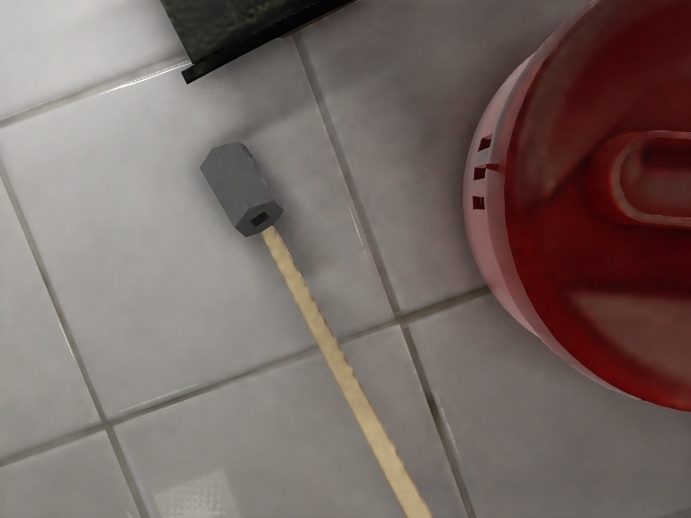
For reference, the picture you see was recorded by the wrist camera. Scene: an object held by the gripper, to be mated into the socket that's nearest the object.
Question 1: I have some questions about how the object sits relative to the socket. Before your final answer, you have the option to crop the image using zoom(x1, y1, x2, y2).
zoom(220, 190, 360, 330)
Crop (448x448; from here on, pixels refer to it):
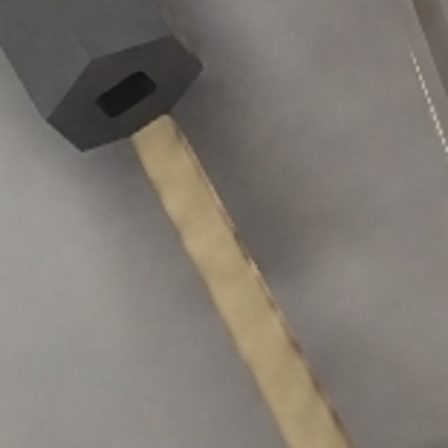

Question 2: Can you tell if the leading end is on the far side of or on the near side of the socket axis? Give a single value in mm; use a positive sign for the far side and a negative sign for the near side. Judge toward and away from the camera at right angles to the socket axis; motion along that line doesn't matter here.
-1.9

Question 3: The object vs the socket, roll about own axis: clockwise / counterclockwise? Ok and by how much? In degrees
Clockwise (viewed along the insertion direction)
Can't tell exactly from this view: somewhere between 17° clockwise and 12° counterclockwise. A closer look or another angle would help.

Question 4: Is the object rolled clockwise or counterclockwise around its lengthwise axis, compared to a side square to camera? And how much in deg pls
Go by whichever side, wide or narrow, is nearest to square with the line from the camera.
Can't tell exactly from this view: somewhere between 2° counterclockwise and 30° counterclockwise. A closer look or another angle would help.

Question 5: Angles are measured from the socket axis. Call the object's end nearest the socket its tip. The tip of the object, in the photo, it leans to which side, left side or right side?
right

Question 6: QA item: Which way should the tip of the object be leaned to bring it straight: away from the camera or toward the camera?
The tip should be leaned 15° toward the camera.

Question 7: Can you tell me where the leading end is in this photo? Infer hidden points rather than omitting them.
(156, 136)

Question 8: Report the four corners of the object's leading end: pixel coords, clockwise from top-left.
(127, 138), (166, 112), (185, 134), (146, 160)

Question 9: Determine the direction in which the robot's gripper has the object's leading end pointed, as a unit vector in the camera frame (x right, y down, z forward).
[-0.40, -0.65, 0.65]

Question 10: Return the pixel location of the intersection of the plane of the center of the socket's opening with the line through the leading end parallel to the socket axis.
(124, 83)

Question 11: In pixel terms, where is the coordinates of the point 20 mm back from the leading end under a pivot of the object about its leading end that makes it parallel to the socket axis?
(256, 300)
